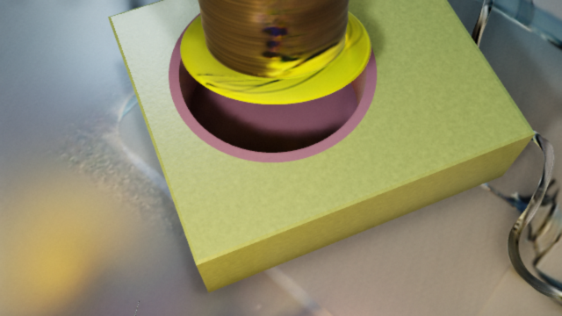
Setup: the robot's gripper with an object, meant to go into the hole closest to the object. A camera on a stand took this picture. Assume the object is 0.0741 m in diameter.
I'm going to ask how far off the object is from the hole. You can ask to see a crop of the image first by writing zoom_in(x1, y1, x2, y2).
zoom_in(100, 0, 410, 310)
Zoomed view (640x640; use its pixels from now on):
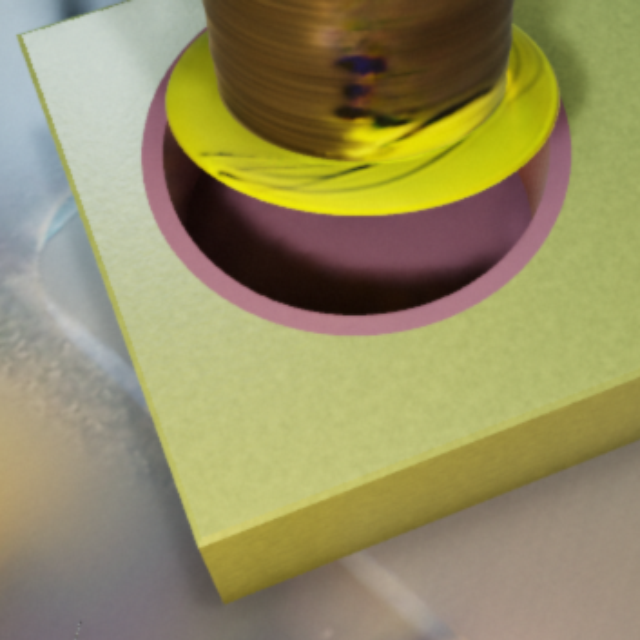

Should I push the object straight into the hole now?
Not yet. Tilt the object's upper end 19° nearer to the camera, pivoting on its lower end. Move the object 1 mm to the left and 3 mm nearer to the camera. Then slide it straight in.

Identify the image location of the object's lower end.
(362, 91)

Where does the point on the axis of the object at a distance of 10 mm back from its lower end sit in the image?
(361, 46)

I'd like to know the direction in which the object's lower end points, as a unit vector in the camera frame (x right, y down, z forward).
[0.01, 0.71, 0.71]

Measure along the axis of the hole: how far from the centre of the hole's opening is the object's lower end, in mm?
13 mm

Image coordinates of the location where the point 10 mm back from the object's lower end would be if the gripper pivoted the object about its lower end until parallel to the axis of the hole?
(361, 59)

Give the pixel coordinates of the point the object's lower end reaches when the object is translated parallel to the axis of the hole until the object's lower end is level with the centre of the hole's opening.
(363, 129)
